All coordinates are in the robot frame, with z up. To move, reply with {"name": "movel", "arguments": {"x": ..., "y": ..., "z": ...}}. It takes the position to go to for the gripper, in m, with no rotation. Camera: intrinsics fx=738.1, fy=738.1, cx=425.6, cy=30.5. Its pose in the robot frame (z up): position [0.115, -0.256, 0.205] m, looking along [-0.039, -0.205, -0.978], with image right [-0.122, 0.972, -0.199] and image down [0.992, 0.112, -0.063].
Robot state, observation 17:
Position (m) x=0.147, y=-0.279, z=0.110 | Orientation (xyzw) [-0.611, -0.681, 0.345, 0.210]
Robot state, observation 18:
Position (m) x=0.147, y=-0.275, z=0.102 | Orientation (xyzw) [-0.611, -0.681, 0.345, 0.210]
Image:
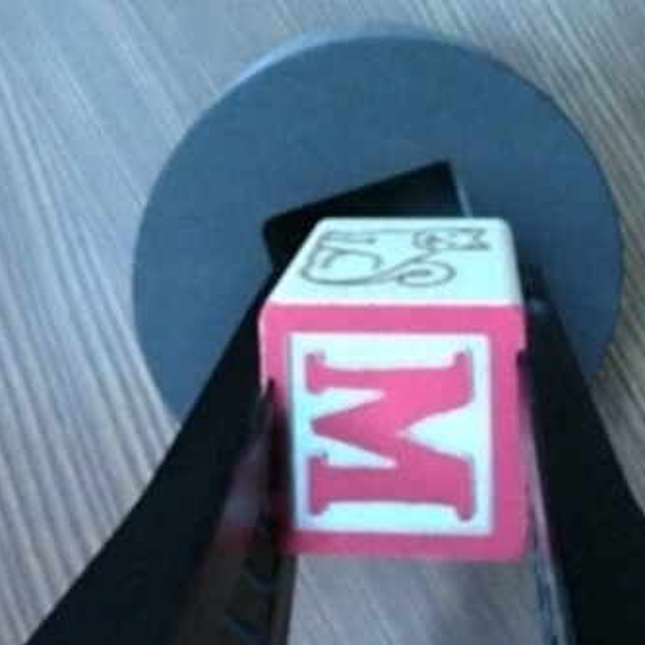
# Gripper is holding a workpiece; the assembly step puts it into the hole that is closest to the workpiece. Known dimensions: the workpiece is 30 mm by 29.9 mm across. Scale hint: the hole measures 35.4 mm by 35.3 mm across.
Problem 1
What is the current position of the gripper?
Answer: x=0.147, y=-0.275, z=0.102
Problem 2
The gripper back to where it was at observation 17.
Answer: {"name": "movel", "arguments": {"x": 0.147, "y": -0.279, "z": 0.110}}
